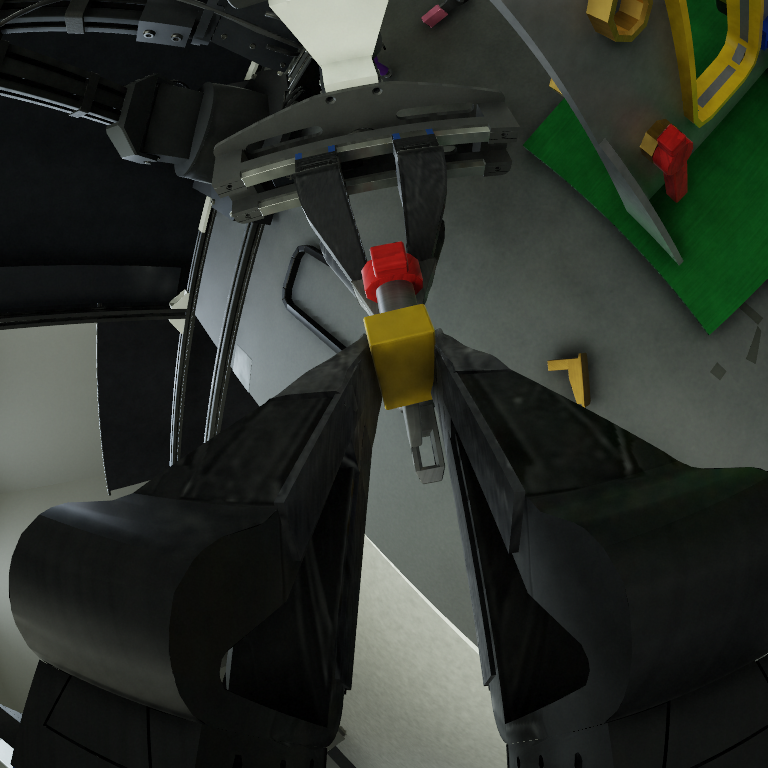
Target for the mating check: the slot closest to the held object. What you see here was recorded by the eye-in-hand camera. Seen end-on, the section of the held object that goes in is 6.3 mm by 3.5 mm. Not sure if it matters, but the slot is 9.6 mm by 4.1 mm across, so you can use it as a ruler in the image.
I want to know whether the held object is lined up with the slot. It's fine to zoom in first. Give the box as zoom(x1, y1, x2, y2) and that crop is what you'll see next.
zoom(350, 370, 490, 510)
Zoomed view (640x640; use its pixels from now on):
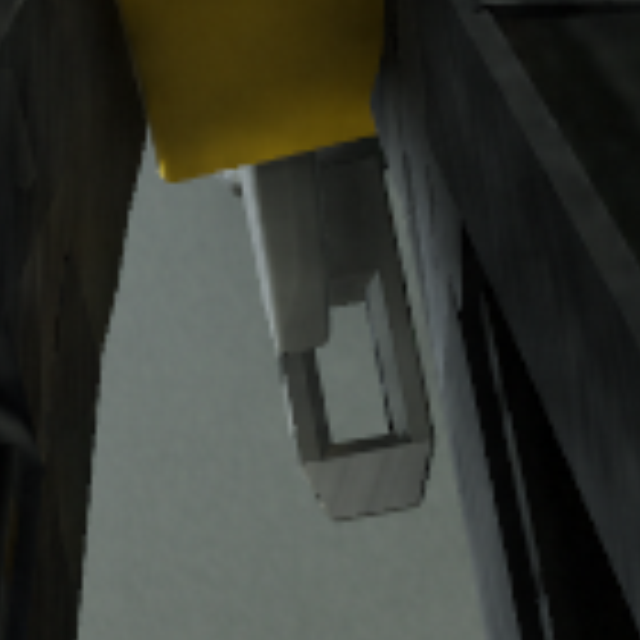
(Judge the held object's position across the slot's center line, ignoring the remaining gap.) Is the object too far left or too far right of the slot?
left
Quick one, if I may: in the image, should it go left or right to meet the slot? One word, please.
right
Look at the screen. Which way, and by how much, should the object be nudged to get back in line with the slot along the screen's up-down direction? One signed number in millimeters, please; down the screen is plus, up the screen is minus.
+2.2 mm
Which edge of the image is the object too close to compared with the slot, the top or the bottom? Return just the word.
top
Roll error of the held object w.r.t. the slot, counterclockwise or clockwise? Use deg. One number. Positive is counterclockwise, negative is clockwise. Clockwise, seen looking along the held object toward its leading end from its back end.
4
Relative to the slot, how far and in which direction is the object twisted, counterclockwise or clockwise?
It's twisted 4° counterclockwise.
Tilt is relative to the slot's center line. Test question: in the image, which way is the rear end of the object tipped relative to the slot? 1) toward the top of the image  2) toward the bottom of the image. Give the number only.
1
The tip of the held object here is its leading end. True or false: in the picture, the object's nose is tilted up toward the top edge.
False
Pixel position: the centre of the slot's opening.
(349,364)
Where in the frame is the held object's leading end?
(298,325)
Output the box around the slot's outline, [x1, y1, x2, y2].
[300, 280, 399, 448]
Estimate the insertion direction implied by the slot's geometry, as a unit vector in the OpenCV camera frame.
[0.10, 0.26, 0.96]
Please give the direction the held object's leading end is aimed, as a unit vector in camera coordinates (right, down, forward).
[0.13, 0.57, 0.81]
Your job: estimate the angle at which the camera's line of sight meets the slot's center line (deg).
5
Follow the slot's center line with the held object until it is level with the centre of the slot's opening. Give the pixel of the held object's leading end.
(299,331)
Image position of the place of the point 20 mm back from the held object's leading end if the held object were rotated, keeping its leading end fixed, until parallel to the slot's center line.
(290,280)
